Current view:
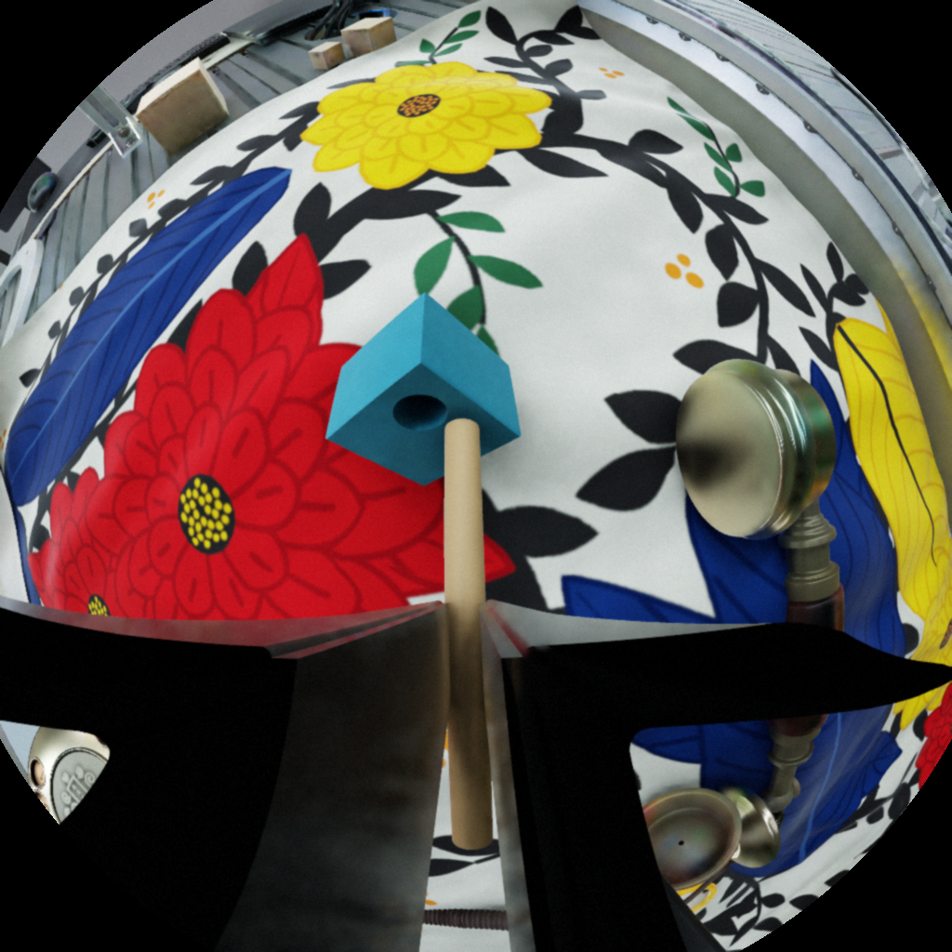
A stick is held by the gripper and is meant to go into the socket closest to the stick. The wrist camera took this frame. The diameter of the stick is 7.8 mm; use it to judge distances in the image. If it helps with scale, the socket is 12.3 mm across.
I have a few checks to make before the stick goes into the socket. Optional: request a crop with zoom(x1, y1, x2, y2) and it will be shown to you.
zoom(310, 330, 560, 580)
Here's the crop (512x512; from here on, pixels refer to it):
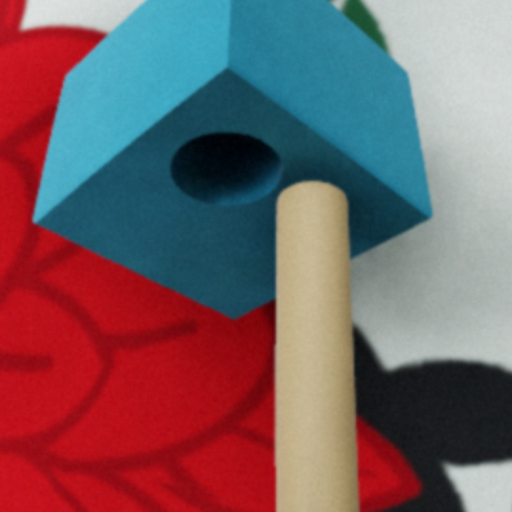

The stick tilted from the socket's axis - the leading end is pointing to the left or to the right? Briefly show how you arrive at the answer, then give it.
Leading end at [312, 197]
30 mm back along its center line: [316, 466]
If it were straight, that would be at [327, 457]
The difference has a component of 9.2 px to the left
At about 10.7 px/mm, that's 9.2 / 10.7 = 0.9 mm
Its tail end leans asin(0.9 / 30) = 2° that way, so its leading end points to the right
Answer: right

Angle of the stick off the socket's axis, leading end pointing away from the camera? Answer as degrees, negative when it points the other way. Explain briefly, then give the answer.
Leading end at [312, 197]
30 mm back along its center line: [316, 466]
If it were straight, that would be at [327, 457]
The difference has a component of 11.3 px further from the camera
At about 3.49 px/mm, that's 11.3 / 3.49 = 3.2 mm
Its tail end leans asin(3.2 / 30) = 6° that way, so its leading end points nearer to the camera
Answer: -6
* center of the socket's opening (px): [226, 170]
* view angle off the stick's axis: 58°
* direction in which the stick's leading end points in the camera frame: [-0.03, -0.91, 0.42]
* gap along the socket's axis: 1.9 mm
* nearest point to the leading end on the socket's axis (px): [226, 183]
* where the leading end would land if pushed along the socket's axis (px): [311, 185]
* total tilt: 6°
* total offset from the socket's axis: 9.8 mm
